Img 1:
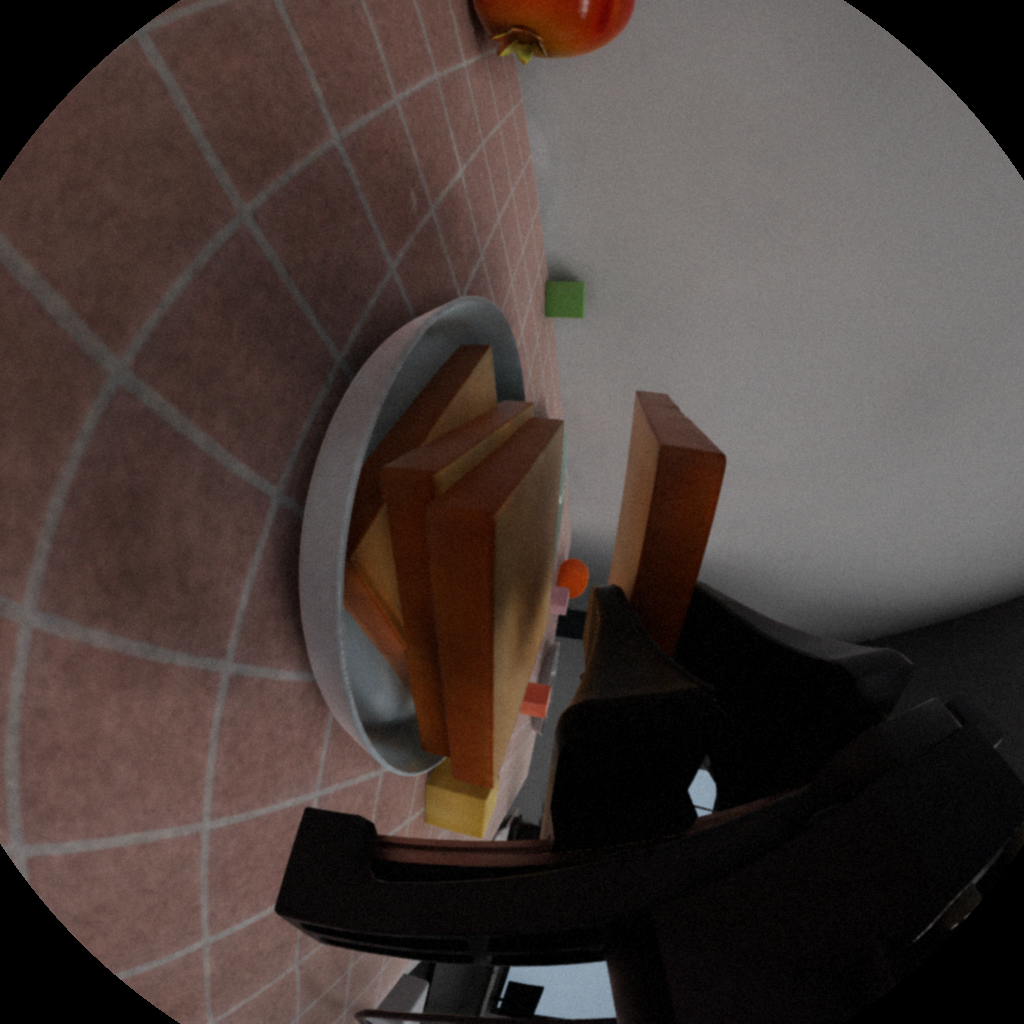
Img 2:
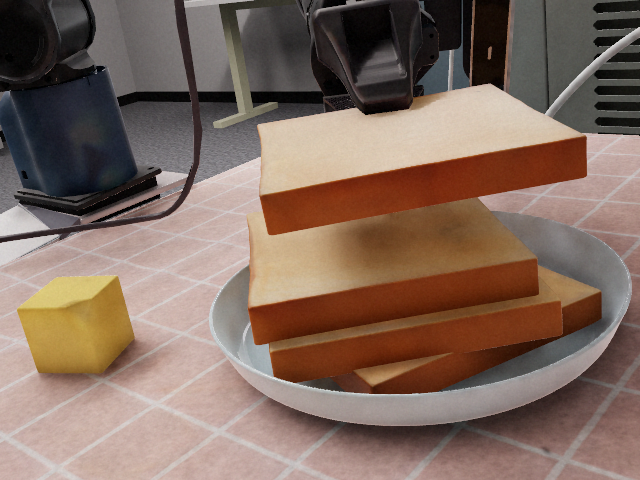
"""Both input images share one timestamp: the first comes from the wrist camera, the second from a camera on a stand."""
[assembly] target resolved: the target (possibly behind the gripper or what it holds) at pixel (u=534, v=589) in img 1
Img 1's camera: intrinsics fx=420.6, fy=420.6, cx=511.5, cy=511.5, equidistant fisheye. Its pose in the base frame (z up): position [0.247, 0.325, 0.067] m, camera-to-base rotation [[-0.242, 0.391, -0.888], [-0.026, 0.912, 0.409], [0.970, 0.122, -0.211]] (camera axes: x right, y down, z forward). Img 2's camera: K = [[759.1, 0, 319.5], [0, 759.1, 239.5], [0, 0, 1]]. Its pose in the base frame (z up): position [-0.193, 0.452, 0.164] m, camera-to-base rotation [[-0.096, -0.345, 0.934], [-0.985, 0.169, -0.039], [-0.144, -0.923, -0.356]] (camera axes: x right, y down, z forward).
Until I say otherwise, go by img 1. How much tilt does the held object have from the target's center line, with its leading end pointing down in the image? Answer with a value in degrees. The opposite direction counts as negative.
-0.5
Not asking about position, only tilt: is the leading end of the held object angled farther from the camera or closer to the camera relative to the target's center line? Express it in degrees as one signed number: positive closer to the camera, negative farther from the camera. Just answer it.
0.8
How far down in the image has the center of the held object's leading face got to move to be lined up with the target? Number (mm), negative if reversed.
17
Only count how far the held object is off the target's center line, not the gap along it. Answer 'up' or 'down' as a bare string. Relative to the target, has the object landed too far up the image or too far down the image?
up
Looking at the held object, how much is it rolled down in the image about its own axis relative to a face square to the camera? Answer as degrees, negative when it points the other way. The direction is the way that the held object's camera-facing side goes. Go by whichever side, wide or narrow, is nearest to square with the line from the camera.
27.9
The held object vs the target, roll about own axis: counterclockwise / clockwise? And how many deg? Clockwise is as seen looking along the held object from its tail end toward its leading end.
clockwise, 0.7 deg
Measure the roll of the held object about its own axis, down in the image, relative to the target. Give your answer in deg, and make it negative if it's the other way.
-0.7
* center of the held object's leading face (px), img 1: [621, 555]
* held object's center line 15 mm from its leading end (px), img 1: [659, 560]
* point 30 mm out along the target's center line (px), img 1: [613, 600]
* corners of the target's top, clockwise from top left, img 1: [564, 416], [549, 614], [494, 791], [494, 517]
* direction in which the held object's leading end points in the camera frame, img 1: [-0.97, -0.13, 0.20]
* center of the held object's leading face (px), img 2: [400, 165]
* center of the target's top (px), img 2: [371, 231]
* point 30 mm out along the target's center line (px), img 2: [363, 166]
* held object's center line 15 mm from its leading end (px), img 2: [395, 129]
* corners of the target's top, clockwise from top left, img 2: [246, 212], [460, 176], [542, 257], [247, 309]
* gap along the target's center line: 31 mm
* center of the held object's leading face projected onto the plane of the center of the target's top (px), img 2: [407, 234]
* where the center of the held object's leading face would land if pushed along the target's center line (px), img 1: [542, 544]
